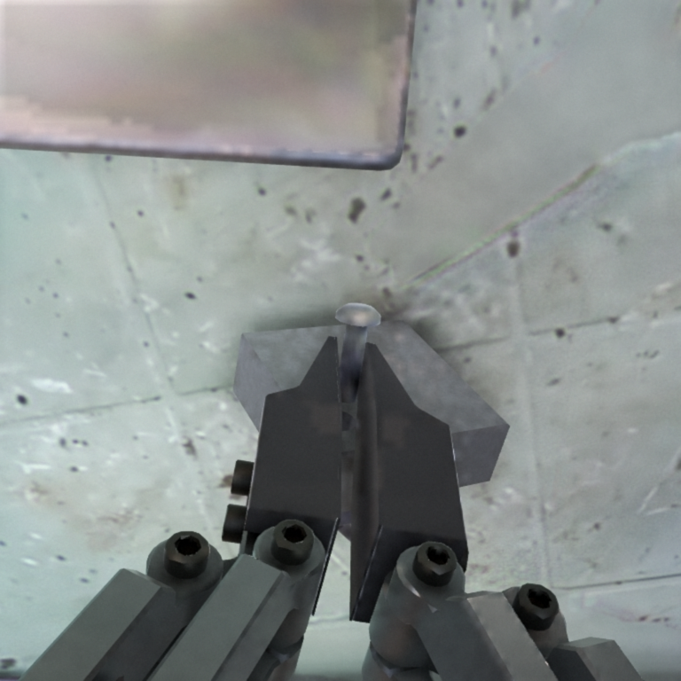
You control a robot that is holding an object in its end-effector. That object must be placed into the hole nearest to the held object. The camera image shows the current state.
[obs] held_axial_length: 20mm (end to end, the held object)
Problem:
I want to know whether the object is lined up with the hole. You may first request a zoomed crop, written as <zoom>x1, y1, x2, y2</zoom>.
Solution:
<zoom>260, 260, 440, 440</zoom>
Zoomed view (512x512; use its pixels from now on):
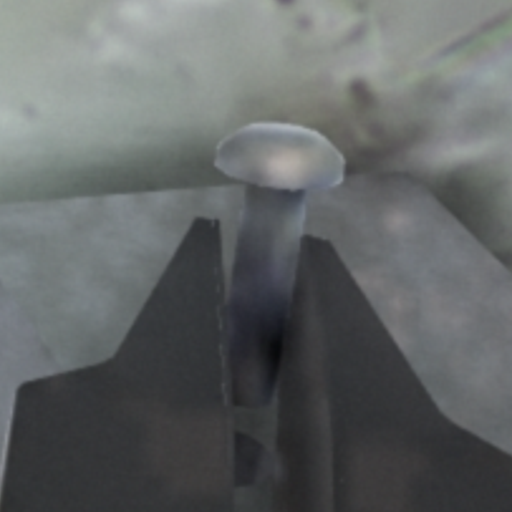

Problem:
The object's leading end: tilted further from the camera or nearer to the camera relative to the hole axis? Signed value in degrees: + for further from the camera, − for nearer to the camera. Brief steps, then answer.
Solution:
If it were straight, the object would be seen about 57° from end-on
It's seen about 65° from end-on
Its back end leans 65 - 57 = 8° further from the camera, so its leading end points nearer to the camera
So: -8

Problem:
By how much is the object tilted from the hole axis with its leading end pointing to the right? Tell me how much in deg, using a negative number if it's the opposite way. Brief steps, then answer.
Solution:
Leading end at x=245, y=395
20 mm back along its center line: x=284, y=136
If it were straight, that would be at x=302, y=157
The difference has a component of 22.0 px to the left
At about 14.46 px/mm, that's 22.0 / 14.46 = 1.5 mm
Its back end leans asin(1.5 / 20) = 4° that way, so its leading end points to the right
So: 4

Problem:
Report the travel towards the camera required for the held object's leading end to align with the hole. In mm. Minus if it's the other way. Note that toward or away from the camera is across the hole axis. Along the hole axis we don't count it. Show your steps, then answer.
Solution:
Leading end at x=245, y=395, hole at x=226, y=457
Gap along the axis ≈ 2.2 mm
Pushed straight in, it lands at x=239, y=419
Its miss has a component of 40.7 px further from the camera
Scale that way ≈ 7.86 px/mm
Offset = 40.7 / 7.86 = 5.2 mm
So: 5.2

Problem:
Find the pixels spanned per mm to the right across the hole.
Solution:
14.0

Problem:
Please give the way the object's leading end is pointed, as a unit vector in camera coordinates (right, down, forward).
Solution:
[-0.13, 0.93, 0.35]

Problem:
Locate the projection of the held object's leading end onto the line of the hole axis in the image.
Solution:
x=231, y=433

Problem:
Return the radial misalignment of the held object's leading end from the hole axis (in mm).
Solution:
5.2
